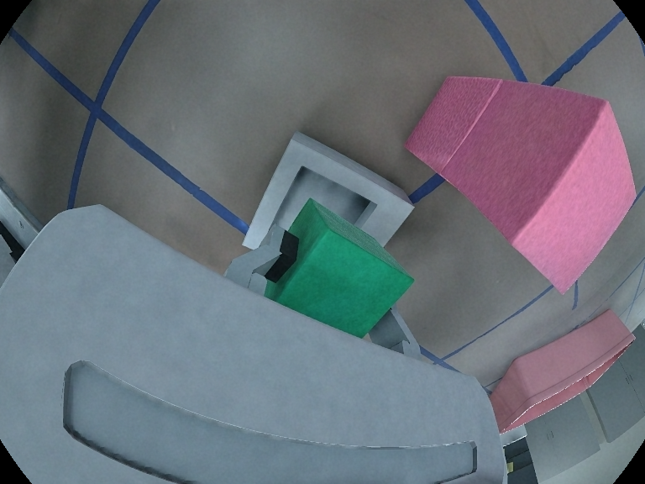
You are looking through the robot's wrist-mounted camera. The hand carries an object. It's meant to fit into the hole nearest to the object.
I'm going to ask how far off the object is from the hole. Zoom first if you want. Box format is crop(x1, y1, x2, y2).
crop(150, 100, 460, 410)
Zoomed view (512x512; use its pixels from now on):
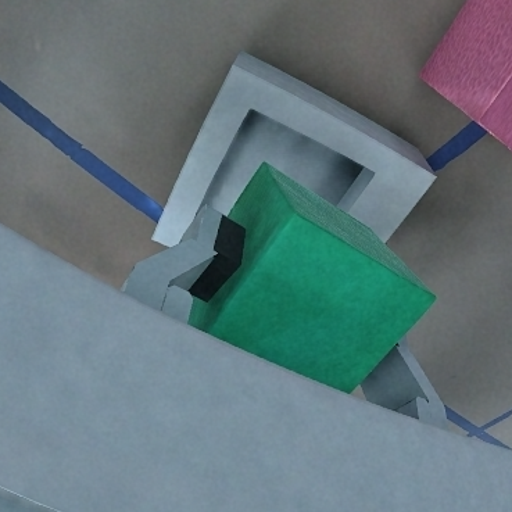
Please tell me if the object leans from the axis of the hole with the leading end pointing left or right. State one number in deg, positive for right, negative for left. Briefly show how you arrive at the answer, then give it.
Leading end at (278, 256)
50 mm back along its center line: (305, 339)
If it were straight, that would be at (277, 370)
The difference has a component of 26.9 px right
At about 3.9 px/mm, that's 26.9 / 3.9 = 6.9 mm
Its back end leans asin(6.9 / 50) = 8° that way, so its leading end points left
=> -8
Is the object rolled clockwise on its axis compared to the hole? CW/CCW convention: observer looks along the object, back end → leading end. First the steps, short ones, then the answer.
Across its leading end, its midline runs from (240, 310) to (321, 196)
Matched to the hole, that would run from (247, 313) to (313, 192)
So it's rolled about 7° clockwise
=> Yes
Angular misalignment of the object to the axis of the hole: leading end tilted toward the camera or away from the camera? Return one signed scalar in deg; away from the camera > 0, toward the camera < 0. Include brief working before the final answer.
Leading end at (278, 256)
50 mm back along its center line: (305, 339)
If it were straight, that would be at (277, 370)
The difference has a component of 25.9 px toward the camera
At about 2.46 px/mm, that's 25.9 / 2.46 = 10.5 mm
Its back end leans asin(10.5 / 50) = 12° that way, so its leading end points away from the camera
=> 12
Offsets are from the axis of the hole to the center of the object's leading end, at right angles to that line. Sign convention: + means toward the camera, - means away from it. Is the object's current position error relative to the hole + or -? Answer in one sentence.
The error is -.
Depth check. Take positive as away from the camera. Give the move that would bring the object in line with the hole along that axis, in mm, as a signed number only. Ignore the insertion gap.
-10.1
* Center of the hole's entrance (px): (278, 201)
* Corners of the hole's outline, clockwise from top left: (250, 107), (376, 173), (300, 276), (187, 228)
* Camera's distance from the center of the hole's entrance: 16.3 cm
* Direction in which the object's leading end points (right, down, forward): [-0.15, -0.37, 0.92]
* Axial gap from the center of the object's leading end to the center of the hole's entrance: 20.8 mm
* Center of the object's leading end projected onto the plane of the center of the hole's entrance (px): (279, 223)
